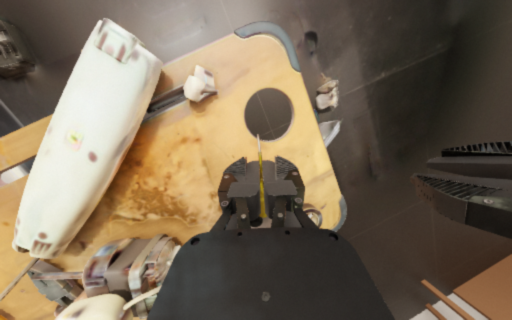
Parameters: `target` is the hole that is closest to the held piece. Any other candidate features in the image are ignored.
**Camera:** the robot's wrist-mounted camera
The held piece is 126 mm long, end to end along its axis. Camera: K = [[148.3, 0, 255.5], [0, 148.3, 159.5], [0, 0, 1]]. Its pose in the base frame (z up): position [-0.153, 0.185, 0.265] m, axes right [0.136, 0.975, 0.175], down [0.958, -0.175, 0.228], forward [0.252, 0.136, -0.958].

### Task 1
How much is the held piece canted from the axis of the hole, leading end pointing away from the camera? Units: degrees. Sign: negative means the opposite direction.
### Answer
-7.2
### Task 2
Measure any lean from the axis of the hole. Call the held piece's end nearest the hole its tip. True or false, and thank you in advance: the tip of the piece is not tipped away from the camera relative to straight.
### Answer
True
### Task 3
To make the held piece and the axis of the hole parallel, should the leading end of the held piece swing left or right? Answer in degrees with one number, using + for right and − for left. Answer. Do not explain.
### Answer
1.3
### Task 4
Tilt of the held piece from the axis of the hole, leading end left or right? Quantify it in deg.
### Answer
1.3 degrees left
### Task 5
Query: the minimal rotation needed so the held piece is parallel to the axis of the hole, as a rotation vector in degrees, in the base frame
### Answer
[1, 7, 2]
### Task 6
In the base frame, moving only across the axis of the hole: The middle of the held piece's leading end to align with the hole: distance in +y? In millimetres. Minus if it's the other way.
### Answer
-15
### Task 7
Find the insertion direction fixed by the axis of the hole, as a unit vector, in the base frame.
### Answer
[0.96, 0.00, -0.29]
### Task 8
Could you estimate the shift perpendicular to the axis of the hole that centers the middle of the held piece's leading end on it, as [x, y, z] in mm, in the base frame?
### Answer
[2.0, -14.8, 6.7]
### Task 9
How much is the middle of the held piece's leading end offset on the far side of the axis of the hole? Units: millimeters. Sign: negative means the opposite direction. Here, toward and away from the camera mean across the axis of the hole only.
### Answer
9
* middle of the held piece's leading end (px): [263, 213]
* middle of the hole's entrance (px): [255, 220]
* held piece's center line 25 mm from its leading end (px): [262, 201]
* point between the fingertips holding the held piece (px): [260, 163]
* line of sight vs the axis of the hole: 36.6 degrees
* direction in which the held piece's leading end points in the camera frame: [0.07, 0.91, 0.41]
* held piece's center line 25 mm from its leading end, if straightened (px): [262, 202]
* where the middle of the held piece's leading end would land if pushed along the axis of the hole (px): [263, 214]
